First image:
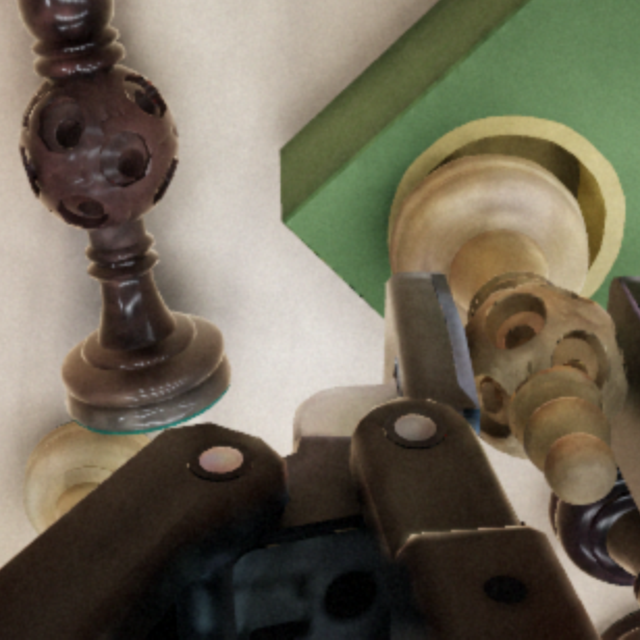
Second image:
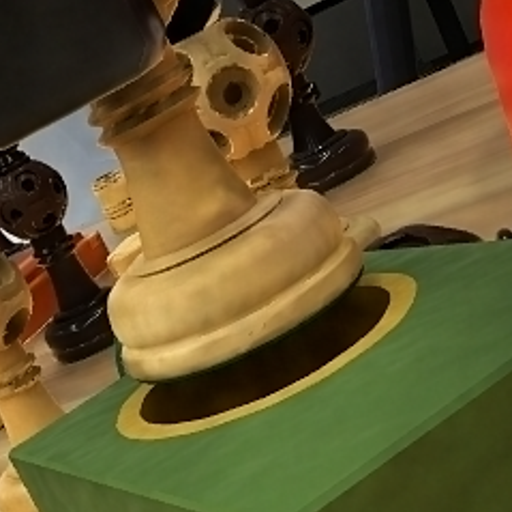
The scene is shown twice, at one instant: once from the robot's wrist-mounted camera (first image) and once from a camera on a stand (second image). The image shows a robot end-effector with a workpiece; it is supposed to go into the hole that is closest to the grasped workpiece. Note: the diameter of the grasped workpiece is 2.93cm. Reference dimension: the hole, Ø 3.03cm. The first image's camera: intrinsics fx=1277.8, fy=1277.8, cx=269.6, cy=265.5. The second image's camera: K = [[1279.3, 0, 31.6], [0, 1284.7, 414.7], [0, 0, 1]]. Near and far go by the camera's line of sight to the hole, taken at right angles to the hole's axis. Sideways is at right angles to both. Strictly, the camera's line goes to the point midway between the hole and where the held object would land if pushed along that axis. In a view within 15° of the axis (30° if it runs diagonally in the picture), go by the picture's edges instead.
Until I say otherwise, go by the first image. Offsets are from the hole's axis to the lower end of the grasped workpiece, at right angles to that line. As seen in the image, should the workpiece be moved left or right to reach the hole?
Right
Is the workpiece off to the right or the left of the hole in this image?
The left
